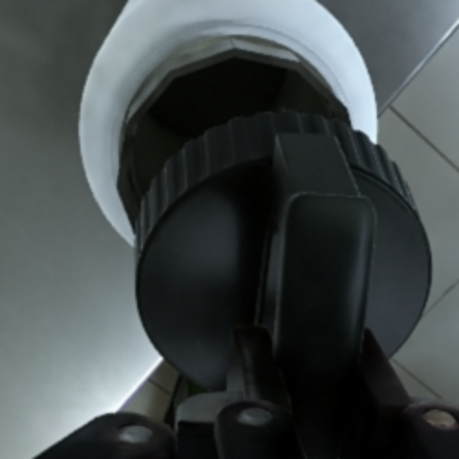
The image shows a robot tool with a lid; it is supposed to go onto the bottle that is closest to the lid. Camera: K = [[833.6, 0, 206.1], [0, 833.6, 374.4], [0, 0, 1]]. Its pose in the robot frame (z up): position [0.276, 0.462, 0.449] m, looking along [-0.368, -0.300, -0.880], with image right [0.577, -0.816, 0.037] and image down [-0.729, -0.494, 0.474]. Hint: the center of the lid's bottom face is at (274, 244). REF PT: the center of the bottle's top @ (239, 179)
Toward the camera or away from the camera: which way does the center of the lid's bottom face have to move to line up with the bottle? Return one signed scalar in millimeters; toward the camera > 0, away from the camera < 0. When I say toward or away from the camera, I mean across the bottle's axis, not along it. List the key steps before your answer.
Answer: Leading end at (274, 244), bottle at (239, 179)
Gap along the axis ≈ 13.3 mm
Pushed straight on, it lands at (268, 227)
Its miss has a component of 54.4 px away from the camera
Scale that way ≈ 3.75 px/mm
Offset = 54.4 / 3.75 = 14.5 mm
Answer: 14.5
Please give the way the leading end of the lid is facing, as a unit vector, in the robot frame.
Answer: [0.17, 0.12, -0.98]
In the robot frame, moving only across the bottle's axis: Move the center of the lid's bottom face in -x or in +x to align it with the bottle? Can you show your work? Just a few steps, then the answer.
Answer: Move right ≈ -3.8 mm, along [0.80, -0.60, 0.00]
Move away from the camera ≈ -14.5 mm, along [-0.60, -0.80, 0.00]
x: -3.8 × 0.8 + -14.5 × -0.6 = 5.7 mm
Answer: +x
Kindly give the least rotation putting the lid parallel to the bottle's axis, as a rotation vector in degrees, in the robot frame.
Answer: [-7, 10, 0]
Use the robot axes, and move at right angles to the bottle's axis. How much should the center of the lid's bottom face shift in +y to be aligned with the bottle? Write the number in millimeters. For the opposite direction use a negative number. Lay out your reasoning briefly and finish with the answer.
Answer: Move right ≈ -3.8 mm, along [0.80, -0.60, 0.00]
Move away from the camera ≈ -14.5 mm, along [-0.60, -0.80, 0.00]
y: -3.8 × -0.6 + -14.5 × -0.8 = 13.9 mm
Answer: 13.9
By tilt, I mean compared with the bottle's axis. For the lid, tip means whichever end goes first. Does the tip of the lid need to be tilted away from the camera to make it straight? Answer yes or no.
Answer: yes
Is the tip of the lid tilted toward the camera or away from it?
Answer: toward
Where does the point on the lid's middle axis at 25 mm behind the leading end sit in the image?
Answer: (285, 302)
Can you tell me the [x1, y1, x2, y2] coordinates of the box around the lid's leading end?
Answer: [135, 110, 414, 352]
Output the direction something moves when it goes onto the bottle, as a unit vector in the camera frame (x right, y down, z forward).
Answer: [-0.04, -0.47, 0.88]
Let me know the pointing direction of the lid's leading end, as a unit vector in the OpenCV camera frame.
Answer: [-0.04, -0.64, 0.76]
